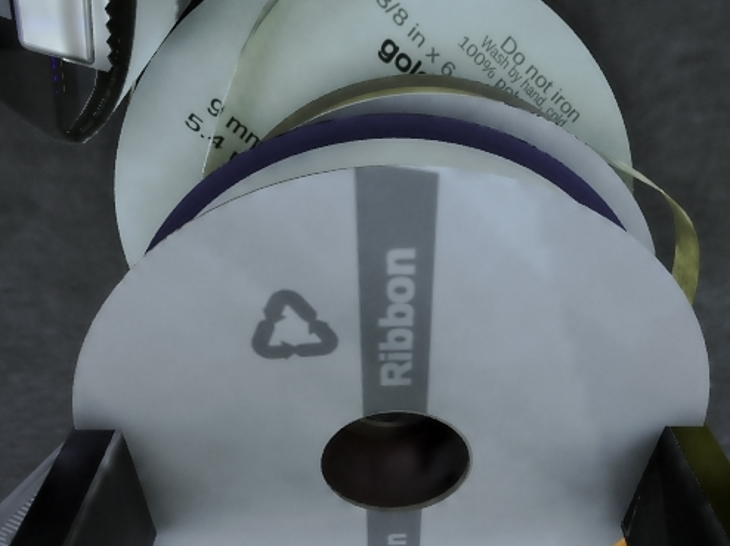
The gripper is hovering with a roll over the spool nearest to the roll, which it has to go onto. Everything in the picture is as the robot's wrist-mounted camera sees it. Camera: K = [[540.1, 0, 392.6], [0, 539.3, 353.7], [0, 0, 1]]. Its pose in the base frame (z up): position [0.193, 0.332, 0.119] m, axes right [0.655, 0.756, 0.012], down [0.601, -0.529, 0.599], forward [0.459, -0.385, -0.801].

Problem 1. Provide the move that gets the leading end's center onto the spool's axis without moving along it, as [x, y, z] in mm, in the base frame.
[3.1, 4.2, 0.0]
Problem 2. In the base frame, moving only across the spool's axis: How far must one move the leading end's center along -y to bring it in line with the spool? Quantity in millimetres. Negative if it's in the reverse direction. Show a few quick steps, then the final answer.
Move right ≈ 5.2 mm, along [0.61, 0.79, 0.00]
Move farther from the camera ≈ -0.1 mm, along [0.79, -0.61, 0.00]
y: 5.2 × 0.79 + -0.1 × -0.61 = 4.2 mm
Answer: -4.2
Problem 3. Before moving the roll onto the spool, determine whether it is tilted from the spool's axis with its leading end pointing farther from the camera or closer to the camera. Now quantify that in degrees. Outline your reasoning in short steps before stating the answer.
If it were straight, the roll would be seen about 39° from end-on
It's seen about 40° from end-on
Its rear end leans 40 - 39 = 1° farther from the camera, so its leading end points closer to the camera
Answer: 1 deg closer
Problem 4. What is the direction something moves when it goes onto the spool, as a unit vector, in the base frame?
[0.00, 0.00, -1.00]
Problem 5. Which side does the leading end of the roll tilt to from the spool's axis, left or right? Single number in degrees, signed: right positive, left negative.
-1
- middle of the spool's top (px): (420, 343)
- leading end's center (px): (392, 376)
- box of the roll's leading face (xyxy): [132, 115, 645, 525]
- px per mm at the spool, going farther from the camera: 4.5
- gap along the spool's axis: 8.9 mm
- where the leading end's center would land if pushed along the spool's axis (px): (391, 345)
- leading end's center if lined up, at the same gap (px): (423, 374)
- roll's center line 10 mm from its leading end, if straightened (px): (392, 418)
